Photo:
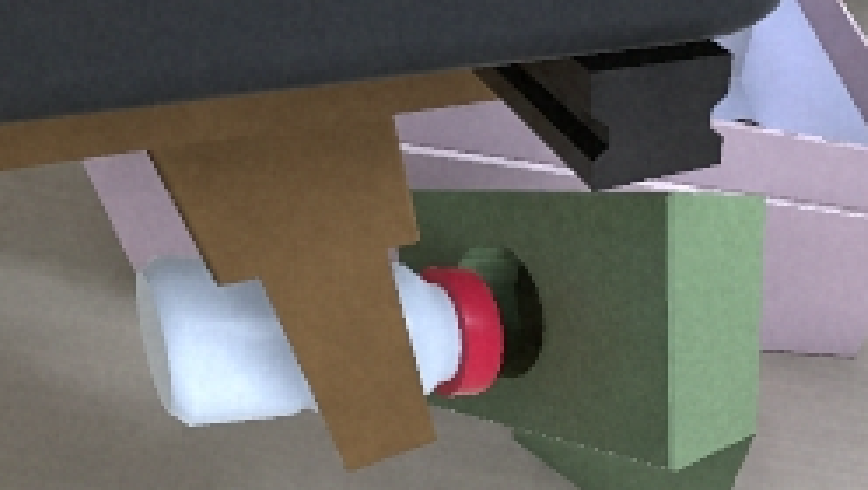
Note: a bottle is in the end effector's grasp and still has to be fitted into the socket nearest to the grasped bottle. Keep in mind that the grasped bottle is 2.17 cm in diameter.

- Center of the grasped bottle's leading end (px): [474, 332]
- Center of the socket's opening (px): [497, 312]
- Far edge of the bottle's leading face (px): [448, 336]
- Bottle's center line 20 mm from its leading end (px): [351, 336]
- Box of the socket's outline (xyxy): [453, 242, 544, 378]
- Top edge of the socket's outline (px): [481, 242]
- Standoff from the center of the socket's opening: 4.8 mm
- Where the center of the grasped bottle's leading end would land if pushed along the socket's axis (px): [497, 328]

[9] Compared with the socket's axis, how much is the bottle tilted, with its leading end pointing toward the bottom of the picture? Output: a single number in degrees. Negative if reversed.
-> 6.3

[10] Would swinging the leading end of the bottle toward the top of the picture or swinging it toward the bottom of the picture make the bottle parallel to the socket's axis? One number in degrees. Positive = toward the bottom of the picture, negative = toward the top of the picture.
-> -6.3

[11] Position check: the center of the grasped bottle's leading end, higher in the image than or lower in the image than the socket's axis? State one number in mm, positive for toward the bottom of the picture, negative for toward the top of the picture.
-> 2.7

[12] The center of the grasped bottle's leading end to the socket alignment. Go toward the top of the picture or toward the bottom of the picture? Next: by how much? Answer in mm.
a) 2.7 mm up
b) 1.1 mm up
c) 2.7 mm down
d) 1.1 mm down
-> a

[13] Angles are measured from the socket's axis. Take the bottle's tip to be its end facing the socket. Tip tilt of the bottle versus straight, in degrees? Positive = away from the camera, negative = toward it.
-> -9.9°

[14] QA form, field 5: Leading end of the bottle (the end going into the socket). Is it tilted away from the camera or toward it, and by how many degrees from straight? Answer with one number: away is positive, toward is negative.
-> -9.9°

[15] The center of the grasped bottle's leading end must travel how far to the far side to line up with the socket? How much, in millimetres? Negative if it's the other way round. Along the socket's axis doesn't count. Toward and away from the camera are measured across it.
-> -1.0
